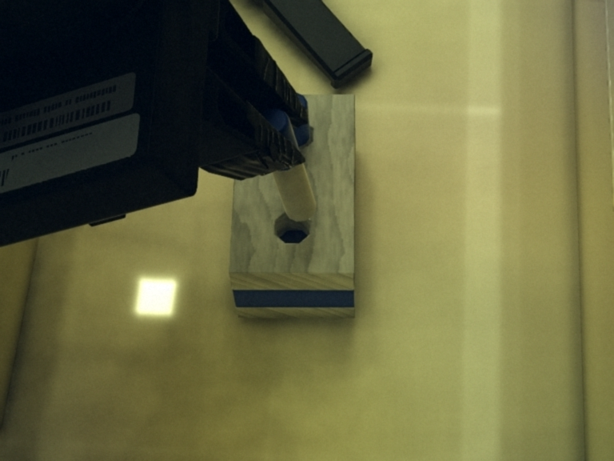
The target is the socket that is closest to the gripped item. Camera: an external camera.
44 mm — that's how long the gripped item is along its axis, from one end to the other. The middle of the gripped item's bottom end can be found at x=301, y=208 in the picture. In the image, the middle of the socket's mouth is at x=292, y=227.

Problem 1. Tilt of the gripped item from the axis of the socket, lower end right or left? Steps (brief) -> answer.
Lower end at x=301, y=208
30 mm back along its center line: x=281, y=150
If it were straight, that would be at x=296, y=152
The difference has a component of 14.3 px left
At about 3.78 px/mm, that's 14.3 / 3.78 = 3.8 mm
Its tail end leans asin(3.8 / 30) = 7° that way, so its lower end points right
=> right

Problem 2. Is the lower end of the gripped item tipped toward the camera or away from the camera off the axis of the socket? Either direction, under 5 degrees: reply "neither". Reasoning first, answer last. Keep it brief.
Lower end at x=301, y=208
30 mm back along its center line: x=281, y=150
If it were straight, that would be at x=296, y=152
The difference has a component of 3.6 px away from the camera
At about 3.2 px/mm, that's 3.6 / 3.2 = 1.1 mm
Its tail end leans asin(1.1 / 30) = 2° that way, so its lower end points toward the camera
=> neither

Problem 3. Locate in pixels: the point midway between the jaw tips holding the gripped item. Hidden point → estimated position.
x=278, y=150

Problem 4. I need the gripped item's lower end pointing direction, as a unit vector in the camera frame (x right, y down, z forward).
[0.17, 0.50, 0.85]

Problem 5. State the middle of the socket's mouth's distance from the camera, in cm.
37.7 cm

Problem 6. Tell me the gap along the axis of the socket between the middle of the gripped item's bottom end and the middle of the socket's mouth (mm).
10.6 mm

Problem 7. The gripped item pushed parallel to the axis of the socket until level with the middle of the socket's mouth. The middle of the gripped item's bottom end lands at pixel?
x=302, y=226

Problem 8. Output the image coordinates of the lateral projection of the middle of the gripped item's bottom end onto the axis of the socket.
x=290, y=209
